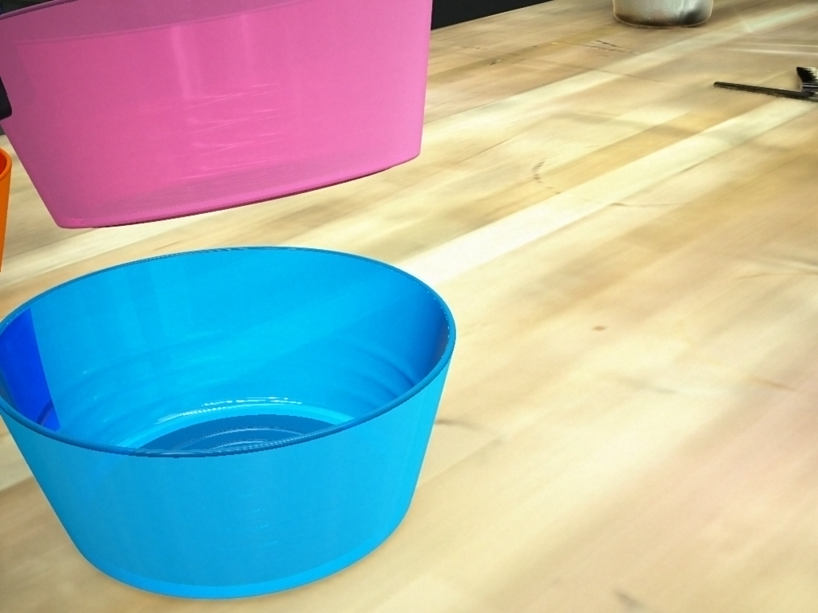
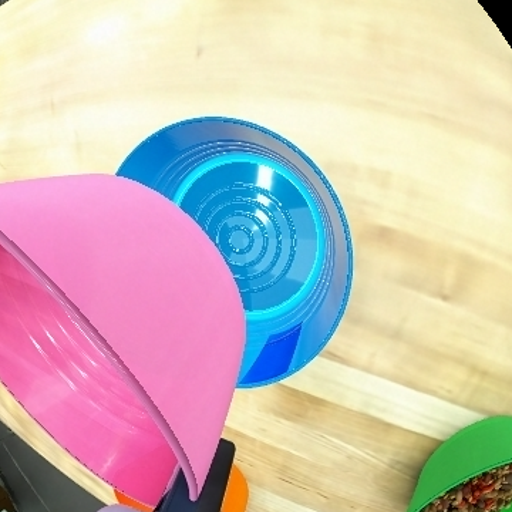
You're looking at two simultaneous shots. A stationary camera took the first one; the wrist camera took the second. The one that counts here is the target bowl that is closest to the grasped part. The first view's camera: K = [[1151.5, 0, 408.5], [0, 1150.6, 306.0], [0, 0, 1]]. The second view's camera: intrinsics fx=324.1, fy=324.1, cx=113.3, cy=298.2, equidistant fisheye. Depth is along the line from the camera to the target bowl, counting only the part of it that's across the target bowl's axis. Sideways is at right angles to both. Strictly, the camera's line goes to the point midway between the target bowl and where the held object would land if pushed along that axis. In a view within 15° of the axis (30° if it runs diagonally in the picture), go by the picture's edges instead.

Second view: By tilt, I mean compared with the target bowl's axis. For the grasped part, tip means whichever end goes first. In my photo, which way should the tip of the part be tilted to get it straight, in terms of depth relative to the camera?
Away from the camera
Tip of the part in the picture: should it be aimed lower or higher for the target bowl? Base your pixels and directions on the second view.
lower
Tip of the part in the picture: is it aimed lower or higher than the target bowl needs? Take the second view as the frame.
higher
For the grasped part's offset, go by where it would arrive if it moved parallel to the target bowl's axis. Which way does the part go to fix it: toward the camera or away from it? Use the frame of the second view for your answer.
Toward the camera, 18 mm.
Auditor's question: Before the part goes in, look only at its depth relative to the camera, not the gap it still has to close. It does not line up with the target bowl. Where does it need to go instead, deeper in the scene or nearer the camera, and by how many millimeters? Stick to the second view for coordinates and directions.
Nearer the camera, 18 mm
